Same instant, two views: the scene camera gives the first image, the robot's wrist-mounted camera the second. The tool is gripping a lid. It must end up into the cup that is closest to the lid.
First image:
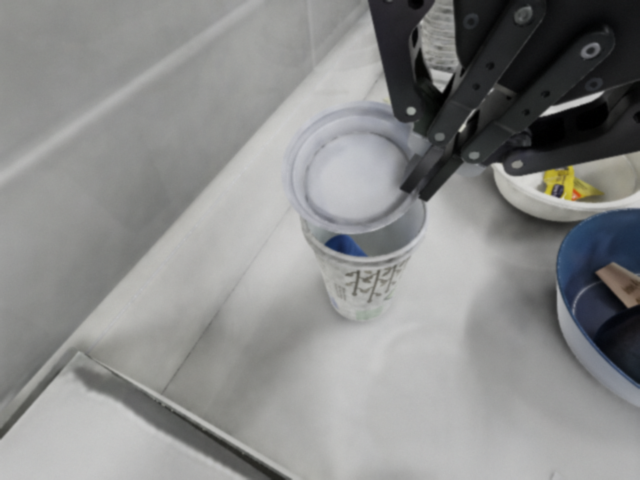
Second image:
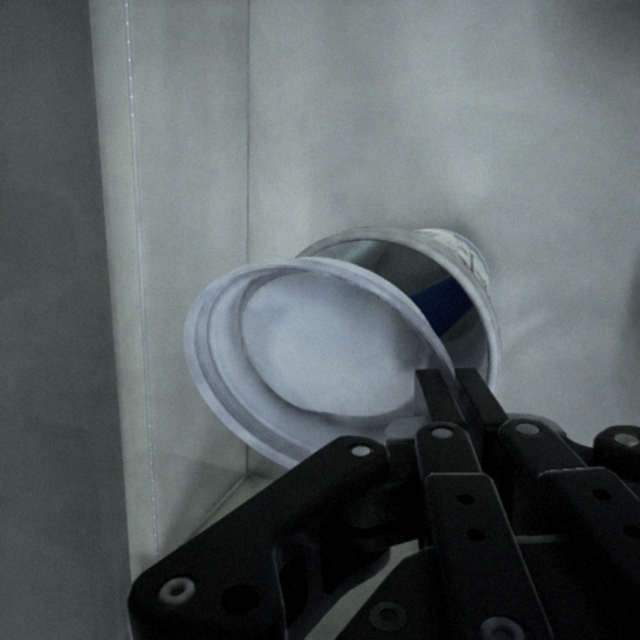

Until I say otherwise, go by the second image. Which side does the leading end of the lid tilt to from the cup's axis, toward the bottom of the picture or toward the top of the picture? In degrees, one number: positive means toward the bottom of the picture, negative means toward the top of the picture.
-21
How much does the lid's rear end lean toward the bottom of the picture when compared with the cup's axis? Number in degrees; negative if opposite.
21
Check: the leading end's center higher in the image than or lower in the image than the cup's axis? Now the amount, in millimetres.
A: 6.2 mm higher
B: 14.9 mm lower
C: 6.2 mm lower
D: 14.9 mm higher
A
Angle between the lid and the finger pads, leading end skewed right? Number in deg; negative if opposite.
21
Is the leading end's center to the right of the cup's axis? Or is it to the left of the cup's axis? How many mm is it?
left, 7.7 mm
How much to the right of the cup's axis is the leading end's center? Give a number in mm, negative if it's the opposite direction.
-7.7
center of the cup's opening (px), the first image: (363, 206)
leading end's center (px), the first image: (355, 178)
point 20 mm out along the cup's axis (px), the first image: (364, 185)
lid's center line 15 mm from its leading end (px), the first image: (353, 167)
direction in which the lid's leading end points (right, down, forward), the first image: [0.20, 0.31, 0.93]
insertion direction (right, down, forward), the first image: [0.07, 0.61, 0.79]
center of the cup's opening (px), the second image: (371, 352)
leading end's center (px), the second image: (333, 349)
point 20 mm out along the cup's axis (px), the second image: (353, 371)
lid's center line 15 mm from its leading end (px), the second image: (318, 379)
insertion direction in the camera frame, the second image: [0.37, -0.27, 0.89]
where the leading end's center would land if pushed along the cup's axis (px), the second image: (351, 333)
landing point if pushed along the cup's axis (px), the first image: (355, 198)
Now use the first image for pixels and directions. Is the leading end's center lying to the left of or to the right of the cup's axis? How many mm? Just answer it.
left, 5.5 mm
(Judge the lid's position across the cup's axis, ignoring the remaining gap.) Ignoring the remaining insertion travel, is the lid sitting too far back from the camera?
Yes.
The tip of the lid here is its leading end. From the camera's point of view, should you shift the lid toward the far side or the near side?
The near side
